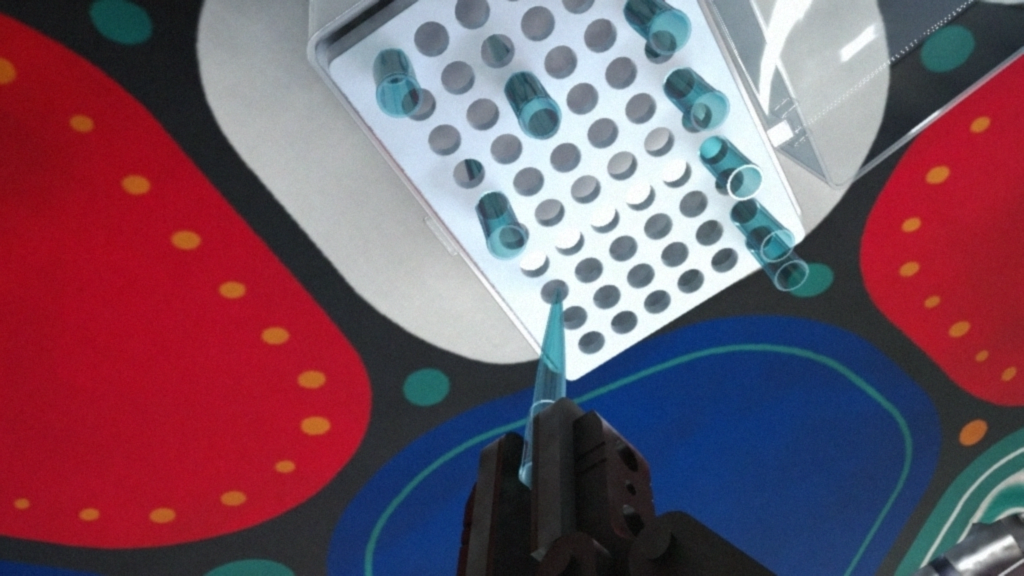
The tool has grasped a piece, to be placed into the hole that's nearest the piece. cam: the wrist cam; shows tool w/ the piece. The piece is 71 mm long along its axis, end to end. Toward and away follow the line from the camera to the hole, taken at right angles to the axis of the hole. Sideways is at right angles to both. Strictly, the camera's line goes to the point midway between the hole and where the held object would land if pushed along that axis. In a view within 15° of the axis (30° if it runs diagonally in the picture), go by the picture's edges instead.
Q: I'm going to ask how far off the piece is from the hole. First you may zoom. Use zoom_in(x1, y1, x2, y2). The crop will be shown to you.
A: zoom_in(510, 250, 620, 360)
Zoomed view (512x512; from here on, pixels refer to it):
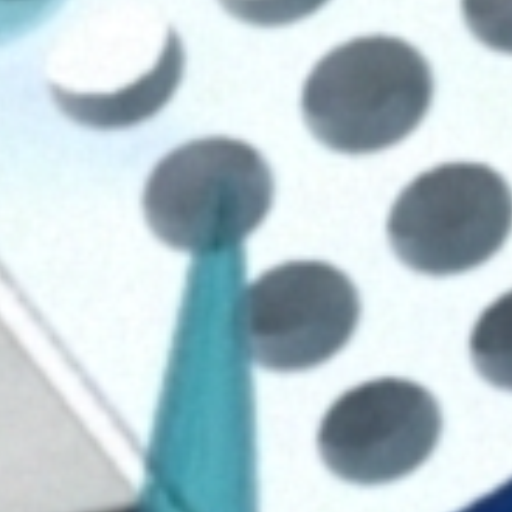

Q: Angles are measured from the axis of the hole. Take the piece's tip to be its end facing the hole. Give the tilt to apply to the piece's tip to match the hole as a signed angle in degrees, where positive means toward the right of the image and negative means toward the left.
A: -15°

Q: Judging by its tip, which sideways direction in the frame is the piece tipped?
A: Right

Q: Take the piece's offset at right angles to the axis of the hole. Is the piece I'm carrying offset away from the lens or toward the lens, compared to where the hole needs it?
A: It's offset toward the lens.

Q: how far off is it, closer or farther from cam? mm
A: closer, 1.1 mm

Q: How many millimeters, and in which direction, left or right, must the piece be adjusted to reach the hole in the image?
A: 1.2 mm, left

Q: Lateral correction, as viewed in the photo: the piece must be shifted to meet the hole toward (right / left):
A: Left

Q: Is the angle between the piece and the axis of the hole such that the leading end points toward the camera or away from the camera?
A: away

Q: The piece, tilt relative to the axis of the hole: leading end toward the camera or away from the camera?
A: away

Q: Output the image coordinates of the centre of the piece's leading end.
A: [225, 183]

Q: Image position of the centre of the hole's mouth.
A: [208, 195]

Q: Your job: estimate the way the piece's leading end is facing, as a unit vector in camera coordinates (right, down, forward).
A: [0.09, -0.51, 0.86]

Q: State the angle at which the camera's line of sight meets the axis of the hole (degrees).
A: 35°

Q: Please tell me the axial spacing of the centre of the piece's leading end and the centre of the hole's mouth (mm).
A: 1.3 mm

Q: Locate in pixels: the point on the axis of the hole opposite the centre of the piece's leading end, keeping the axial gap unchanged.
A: [213, 207]

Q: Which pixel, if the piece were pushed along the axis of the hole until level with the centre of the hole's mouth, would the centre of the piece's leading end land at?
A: [219, 171]

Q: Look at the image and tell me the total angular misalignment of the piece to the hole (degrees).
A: 17°
